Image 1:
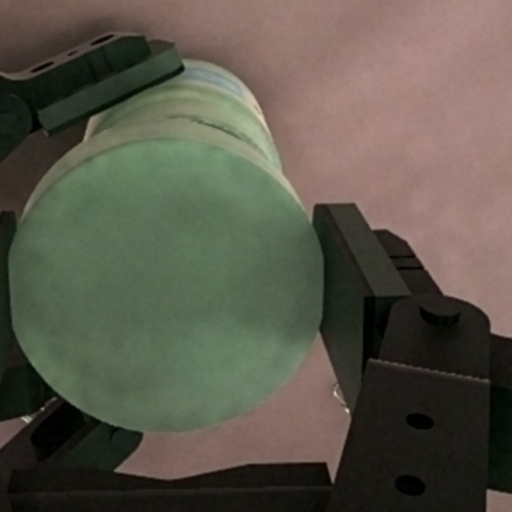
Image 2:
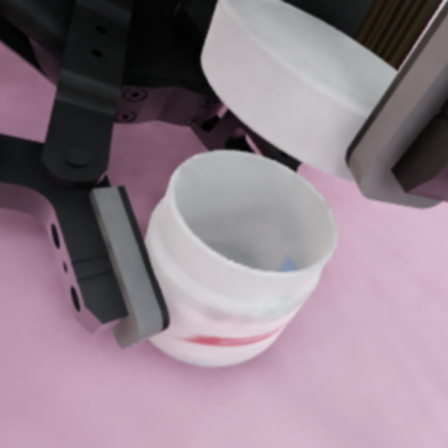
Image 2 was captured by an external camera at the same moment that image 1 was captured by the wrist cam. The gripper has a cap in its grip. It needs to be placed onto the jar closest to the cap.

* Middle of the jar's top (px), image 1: [178, 213]
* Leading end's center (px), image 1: [164, 258]
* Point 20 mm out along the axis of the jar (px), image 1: [180, 255]
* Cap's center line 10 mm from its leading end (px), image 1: [163, 284]
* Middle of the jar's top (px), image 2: [264, 203]
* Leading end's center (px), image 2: [322, 111]
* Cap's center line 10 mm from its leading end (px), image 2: [343, 73]
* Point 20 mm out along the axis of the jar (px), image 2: [294, 146]
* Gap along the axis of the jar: 29.4 mm
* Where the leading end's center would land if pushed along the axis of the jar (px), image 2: [276, 197]
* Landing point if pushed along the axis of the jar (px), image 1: [163, 195]
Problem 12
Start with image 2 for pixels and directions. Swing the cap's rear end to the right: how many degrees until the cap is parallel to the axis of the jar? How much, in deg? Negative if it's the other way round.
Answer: 0
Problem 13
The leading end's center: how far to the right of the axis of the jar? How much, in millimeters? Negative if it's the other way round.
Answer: 2.0
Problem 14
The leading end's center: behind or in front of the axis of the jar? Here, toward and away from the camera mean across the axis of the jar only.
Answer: Behind
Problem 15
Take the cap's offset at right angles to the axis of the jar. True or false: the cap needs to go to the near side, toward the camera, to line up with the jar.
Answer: True
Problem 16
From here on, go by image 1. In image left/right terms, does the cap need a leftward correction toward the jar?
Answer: No
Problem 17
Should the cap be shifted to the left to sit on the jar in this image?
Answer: No
